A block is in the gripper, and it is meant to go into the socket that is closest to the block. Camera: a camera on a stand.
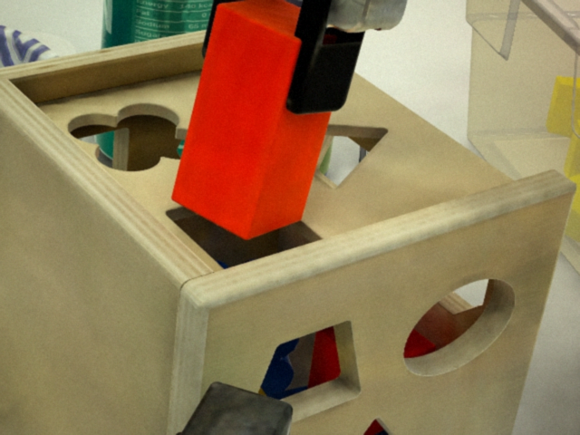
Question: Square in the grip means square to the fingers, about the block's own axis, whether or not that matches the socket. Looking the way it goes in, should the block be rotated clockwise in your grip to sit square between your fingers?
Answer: Yes

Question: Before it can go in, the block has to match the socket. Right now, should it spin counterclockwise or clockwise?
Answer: clockwise

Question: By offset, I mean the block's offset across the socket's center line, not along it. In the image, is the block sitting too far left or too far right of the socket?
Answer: Left

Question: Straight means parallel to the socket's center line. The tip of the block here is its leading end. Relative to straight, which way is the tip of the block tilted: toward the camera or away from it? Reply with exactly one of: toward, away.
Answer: toward

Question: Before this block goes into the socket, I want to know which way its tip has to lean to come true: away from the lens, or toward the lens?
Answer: Away from the lens

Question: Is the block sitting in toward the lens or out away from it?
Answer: out

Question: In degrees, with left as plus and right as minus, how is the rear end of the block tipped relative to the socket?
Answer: -7.8°
